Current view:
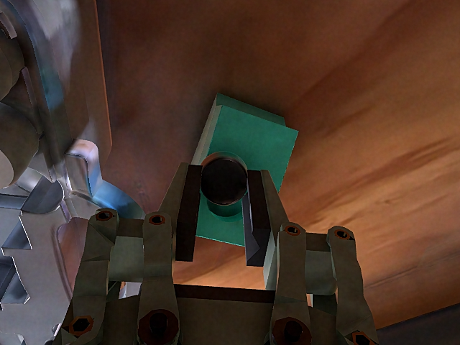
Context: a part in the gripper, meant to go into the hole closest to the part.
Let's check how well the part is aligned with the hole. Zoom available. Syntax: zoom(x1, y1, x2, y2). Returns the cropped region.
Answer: zoom(120, 100, 280, 260)
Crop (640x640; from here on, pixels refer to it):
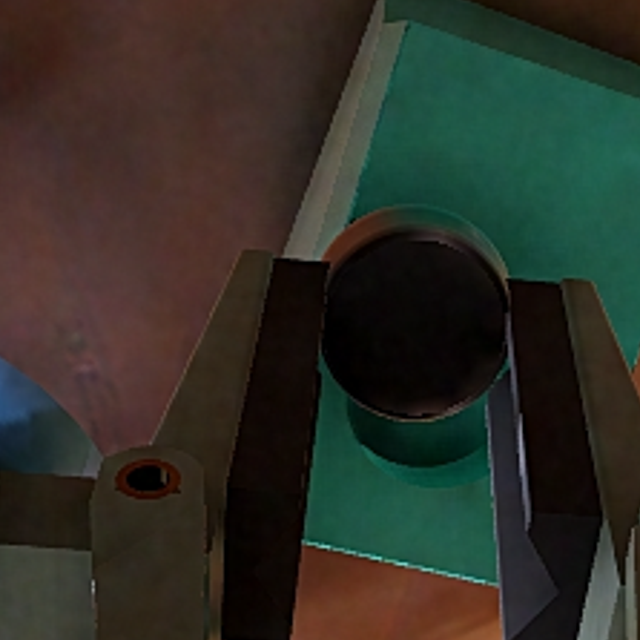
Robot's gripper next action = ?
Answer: Swing the part's back end 11° right, pivoting on its leading end. Shift the part 9 mm right and 18 mm down in the image. Then guide it straight in.
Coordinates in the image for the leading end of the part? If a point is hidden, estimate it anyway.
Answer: (411,303)
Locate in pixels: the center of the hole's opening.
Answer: (445,391)
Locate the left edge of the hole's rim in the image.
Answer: (345,397)
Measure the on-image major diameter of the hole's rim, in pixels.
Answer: 201
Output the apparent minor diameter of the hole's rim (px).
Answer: 189
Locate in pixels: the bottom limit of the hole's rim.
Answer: (445,488)
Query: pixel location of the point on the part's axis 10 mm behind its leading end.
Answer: (413,315)
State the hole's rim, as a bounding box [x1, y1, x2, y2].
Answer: [345, 293, 541, 488]
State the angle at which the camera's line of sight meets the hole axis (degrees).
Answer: 19
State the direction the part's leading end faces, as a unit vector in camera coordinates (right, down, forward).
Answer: [-0.05, -0.15, 0.99]
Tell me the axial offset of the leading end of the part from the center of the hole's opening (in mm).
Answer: 17
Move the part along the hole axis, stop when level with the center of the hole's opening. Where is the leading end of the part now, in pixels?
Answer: (388,285)
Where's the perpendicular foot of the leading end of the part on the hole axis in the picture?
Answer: (472,419)
